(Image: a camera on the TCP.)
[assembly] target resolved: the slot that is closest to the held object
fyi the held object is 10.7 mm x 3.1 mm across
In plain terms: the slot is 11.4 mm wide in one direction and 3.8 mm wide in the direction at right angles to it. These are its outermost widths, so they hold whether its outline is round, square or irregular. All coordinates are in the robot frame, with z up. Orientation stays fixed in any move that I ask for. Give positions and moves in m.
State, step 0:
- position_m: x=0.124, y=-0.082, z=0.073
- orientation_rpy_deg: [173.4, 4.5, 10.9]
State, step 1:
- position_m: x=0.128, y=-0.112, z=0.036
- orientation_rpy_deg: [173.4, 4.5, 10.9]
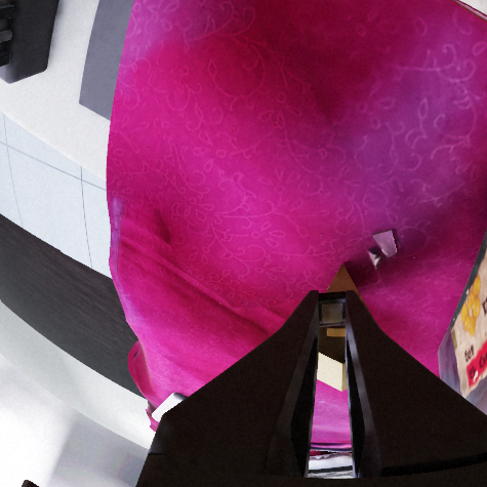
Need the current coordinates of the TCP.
x=0.128, y=-0.112, z=0.036
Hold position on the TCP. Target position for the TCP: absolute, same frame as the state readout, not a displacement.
x=0.128, y=-0.112, z=0.036
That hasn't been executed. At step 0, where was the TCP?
x=0.124, y=-0.082, z=0.073
